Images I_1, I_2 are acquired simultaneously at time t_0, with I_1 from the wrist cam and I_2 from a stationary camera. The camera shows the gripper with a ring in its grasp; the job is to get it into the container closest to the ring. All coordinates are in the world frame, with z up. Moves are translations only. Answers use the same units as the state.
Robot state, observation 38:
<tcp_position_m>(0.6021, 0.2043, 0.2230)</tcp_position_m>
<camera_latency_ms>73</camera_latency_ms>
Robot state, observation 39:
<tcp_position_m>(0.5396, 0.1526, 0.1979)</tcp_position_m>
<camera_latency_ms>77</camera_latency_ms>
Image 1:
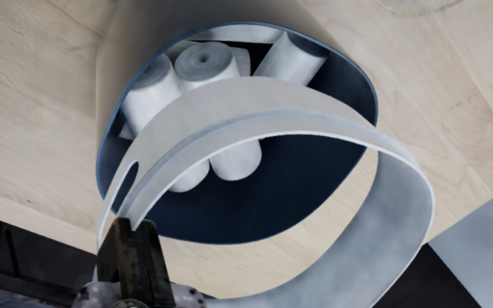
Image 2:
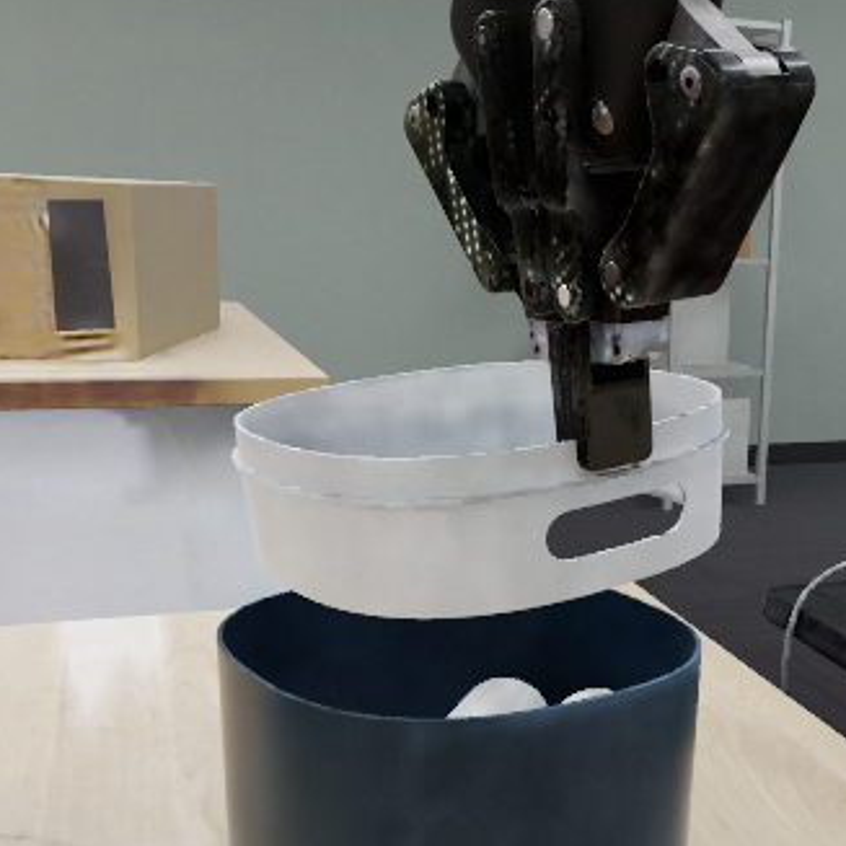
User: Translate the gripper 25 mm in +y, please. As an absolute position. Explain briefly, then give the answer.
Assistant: Now at (0.5396, 0.1526, 0.1979)
Move by (0.0000, 0.0250, 0.0000)
x: 0.5396 + 0.0000 = 0.5396
y: 0.1526 + 0.0250 = 0.1776
z: 0.1979 + 0.0000 = 0.1979
Final answer: (0.5396, 0.1776, 0.1979)
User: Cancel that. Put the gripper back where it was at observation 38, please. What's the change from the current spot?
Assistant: (0.0625, 0.0517, 0.0251)
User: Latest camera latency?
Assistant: 77 ms
